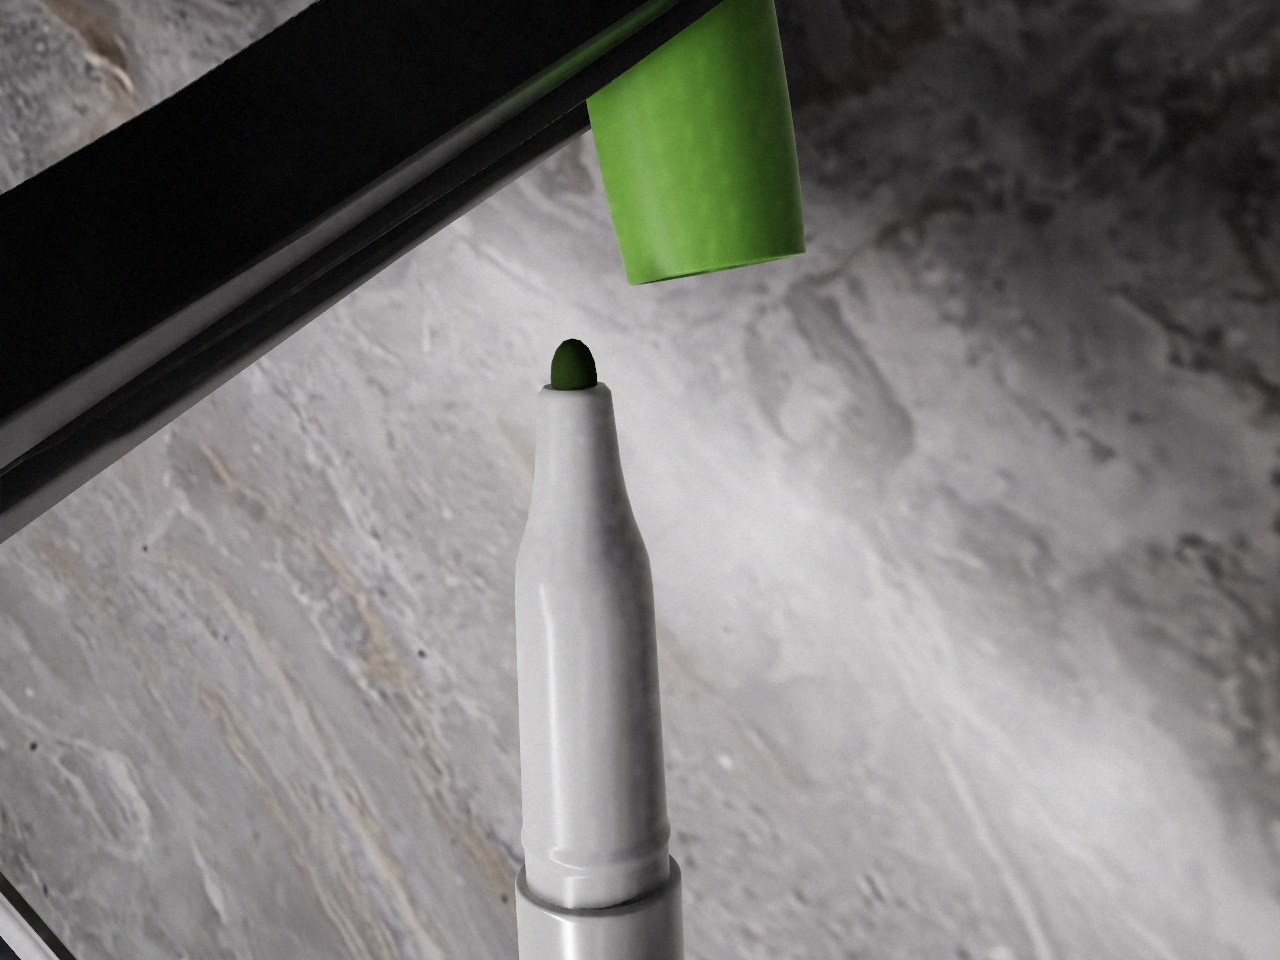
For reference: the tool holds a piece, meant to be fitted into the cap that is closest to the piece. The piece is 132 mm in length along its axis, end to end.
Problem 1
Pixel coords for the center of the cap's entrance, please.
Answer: [717, 269]

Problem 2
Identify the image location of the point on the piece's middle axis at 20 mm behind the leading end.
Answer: [588, 679]

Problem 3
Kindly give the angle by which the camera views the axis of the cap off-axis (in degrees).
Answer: 89

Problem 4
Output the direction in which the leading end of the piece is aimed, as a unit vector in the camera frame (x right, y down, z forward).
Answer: [-0.04, -0.97, -0.22]

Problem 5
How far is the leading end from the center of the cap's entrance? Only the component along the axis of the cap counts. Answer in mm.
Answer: 2 mm

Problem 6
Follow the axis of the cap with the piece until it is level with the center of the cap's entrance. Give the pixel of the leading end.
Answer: [563, 295]

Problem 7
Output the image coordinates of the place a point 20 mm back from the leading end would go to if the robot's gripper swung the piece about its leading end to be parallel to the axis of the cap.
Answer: [637, 686]

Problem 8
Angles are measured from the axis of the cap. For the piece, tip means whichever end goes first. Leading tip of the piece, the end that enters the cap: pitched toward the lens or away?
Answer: Toward the lens

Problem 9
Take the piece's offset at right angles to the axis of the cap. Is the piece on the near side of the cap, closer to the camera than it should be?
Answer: Yes

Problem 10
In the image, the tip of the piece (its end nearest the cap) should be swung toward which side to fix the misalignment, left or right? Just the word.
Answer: left

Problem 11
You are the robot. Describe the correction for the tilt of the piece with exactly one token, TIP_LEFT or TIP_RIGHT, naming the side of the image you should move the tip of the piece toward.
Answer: TIP_LEFT
